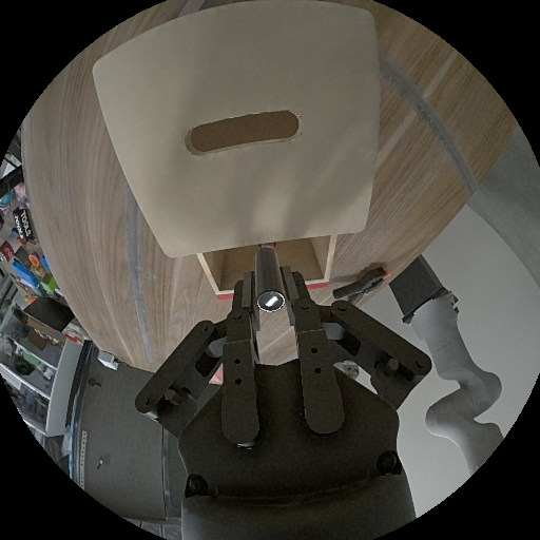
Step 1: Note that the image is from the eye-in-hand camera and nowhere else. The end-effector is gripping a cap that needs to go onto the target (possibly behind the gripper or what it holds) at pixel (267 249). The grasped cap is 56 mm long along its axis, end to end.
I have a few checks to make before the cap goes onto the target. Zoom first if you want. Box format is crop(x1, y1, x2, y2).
crop(210, 200, 320, 310)
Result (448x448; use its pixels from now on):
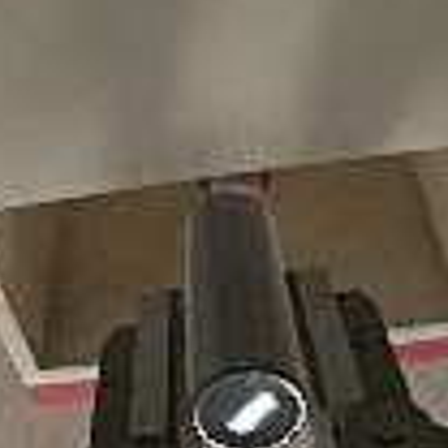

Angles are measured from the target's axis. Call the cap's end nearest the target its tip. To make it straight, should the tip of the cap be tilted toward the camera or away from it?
The tip should be tilted 14° toward the camera.

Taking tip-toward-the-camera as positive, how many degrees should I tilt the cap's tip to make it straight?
14 degrees

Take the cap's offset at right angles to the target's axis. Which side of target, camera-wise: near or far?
Near.

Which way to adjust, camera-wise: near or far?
Far.

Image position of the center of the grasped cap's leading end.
[229, 230]

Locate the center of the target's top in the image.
[236, 198]

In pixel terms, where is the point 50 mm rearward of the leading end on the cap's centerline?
[246, 388]

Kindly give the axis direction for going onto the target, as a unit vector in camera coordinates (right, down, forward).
[-0.07, -0.72, 0.69]

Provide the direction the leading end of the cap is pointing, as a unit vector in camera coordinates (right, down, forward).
[-0.07, -0.54, 0.84]

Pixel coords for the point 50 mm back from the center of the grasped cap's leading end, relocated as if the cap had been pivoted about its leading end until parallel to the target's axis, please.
[246, 436]

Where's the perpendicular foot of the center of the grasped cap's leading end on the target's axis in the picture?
[240, 238]

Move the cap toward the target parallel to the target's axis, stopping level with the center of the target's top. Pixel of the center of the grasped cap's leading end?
[226, 191]

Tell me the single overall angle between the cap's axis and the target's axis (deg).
14°
